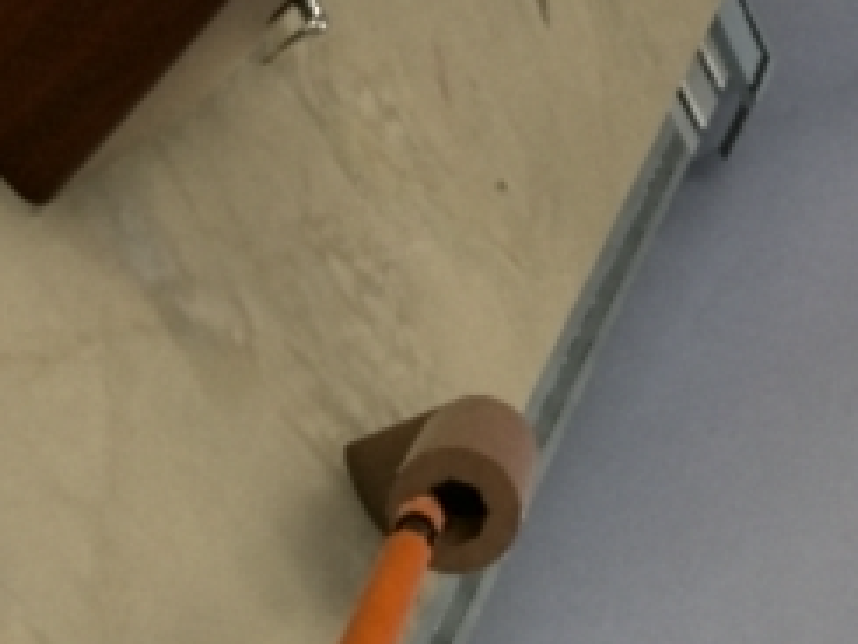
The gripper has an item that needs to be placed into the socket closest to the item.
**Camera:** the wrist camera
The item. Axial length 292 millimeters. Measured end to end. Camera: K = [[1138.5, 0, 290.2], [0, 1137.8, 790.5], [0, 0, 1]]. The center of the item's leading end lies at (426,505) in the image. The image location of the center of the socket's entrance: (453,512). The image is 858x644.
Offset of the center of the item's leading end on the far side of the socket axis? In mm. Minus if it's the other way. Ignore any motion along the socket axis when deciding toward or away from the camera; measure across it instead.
-3.5
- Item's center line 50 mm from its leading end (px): (381,613)
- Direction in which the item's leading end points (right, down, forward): [0.25, -0.57, 0.78]
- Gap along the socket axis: 10.8 mm
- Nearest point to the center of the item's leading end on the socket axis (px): (445,531)
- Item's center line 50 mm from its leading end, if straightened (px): (378,606)
